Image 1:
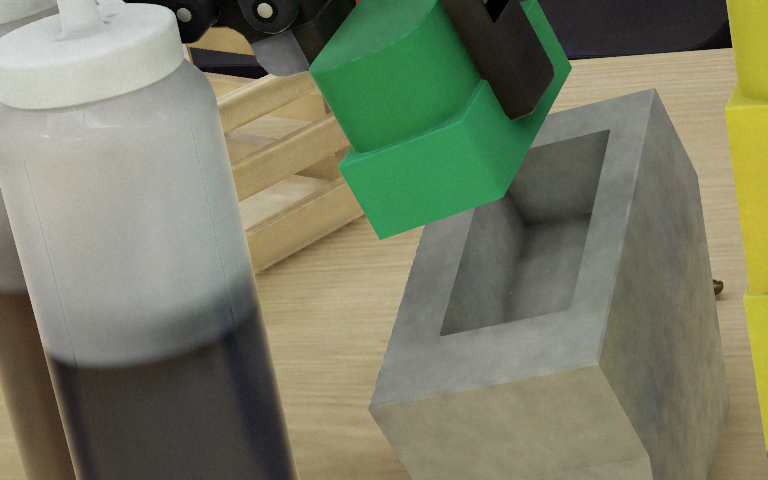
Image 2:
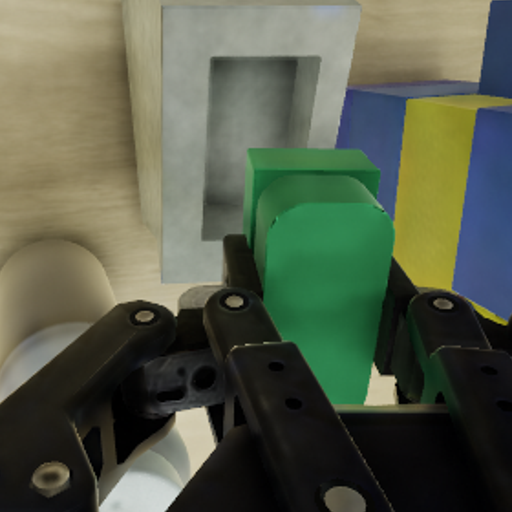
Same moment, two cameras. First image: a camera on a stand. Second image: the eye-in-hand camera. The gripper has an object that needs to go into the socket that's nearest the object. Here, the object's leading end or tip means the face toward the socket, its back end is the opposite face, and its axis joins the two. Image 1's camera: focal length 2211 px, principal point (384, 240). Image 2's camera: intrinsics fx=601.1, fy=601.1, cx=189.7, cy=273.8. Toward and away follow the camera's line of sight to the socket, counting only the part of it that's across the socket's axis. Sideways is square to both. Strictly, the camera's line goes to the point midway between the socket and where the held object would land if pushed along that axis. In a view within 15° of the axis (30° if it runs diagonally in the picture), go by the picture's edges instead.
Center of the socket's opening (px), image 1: (527, 229)
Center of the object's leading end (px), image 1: (479, 150)
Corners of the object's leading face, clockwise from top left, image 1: (458, 109), (573, 66), (503, 197), (378, 240)
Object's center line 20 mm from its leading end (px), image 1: (437, 74)
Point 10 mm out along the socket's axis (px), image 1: (510, 198)
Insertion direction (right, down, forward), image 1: [0.44, 0.73, 0.53]
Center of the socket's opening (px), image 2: (255, 157)
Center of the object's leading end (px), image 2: (294, 254)
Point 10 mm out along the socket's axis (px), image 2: (261, 172)
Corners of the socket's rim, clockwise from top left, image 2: (210, 56), (321, 55), (292, 237), (201, 241)
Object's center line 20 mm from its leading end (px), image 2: (306, 286)
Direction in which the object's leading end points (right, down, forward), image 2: [-0.01, -0.45, 0.89]
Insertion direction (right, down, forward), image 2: [-0.11, -0.62, 0.78]
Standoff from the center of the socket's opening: 34.5 mm
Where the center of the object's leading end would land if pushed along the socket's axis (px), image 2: (269, 193)
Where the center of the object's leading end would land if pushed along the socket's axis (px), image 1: (541, 263)
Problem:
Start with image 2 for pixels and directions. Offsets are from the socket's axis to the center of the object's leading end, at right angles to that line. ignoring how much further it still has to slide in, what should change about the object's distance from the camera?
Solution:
make it closer
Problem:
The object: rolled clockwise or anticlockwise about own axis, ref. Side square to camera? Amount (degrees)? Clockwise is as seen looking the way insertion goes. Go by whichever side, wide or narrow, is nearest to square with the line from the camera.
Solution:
Clockwise, 23.5 degrees
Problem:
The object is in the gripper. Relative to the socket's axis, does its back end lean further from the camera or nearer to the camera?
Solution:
Nearer
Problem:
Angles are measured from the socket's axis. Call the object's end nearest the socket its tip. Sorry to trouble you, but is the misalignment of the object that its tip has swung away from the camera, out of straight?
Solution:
Yes
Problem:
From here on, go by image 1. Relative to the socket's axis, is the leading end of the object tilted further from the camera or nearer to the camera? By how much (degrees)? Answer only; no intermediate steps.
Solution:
Nearer, 13.1 degrees
